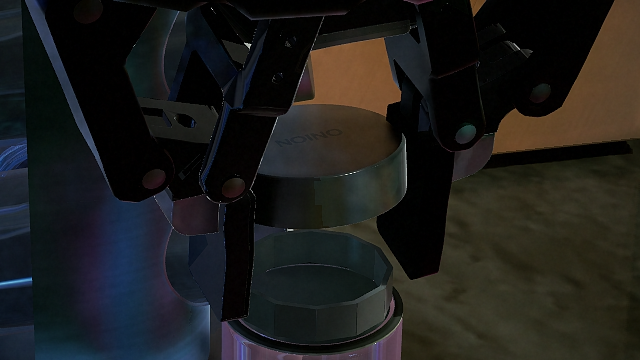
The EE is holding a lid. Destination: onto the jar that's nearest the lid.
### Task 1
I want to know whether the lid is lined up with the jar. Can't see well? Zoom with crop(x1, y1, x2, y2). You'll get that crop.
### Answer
crop(120, 50, 430, 360)
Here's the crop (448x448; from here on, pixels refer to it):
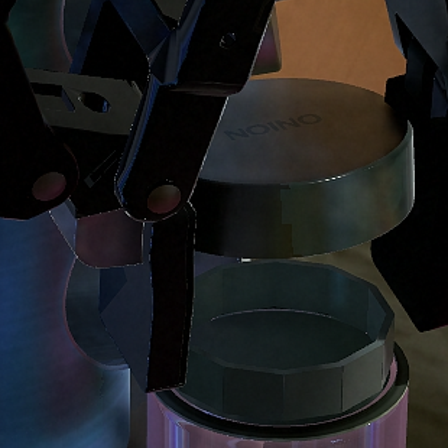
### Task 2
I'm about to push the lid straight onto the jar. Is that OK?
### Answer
Not yet. Swing the lid's upper end 3.6° right and 4.0° to the near side, pivoting on its leading end. Move the lid 4 mm to the far side. Then push it straight on.
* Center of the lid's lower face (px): (278,201)
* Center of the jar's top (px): (279,314)
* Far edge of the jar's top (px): (280,257)
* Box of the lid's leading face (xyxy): [141, 146, 414, 260]
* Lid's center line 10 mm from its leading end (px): (275,144)
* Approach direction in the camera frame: [-0.02, 0.88, 0.47]
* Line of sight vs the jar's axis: 59.7°
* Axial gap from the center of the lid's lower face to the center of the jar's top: 23 mm
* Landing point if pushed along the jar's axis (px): (275,327)
